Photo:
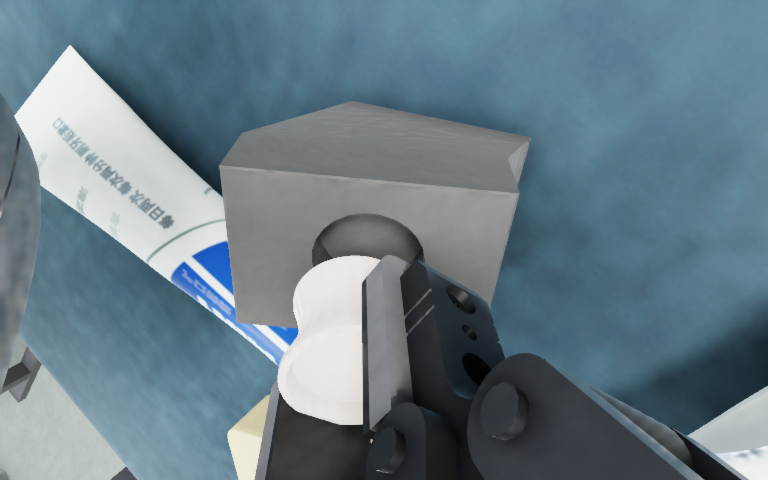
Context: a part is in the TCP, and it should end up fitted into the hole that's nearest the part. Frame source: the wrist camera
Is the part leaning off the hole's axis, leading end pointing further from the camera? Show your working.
Leading end at [352, 300]
20 mm back along its center line: [357, 371]
If it were straight, that would be at [342, 367]
The difference has a component of 3.1 px further from the camera
At about 3.46 px/mm, that's 3.1 / 3.46 = 0.9 mm
Its rear end leans asin(0.9 / 20) = 3° that way, so its leading end points nearer to the camera
So: no
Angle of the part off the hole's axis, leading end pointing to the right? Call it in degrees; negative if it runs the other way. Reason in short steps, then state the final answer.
Leading end at [352, 300]
20 mm back along its center line: [357, 371]
If it were straight, that would be at [342, 367]
The difference has a component of 15.6 px to the right
At about 5.08 px/mm, that's 15.6 / 5.08 = 3.1 mm
Its rear end leans asin(3.1 / 20) = 9° that way, so its leading end points to the left
So: -9
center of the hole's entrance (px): [368, 261]
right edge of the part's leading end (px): [409, 302]
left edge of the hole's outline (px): [311, 254]
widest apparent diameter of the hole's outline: 114 px
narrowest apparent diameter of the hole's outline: 91 px
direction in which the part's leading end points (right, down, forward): [-0.10, -0.61, 0.78]
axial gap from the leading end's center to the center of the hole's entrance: 15.4 mm
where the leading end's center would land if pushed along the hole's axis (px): [358, 260]
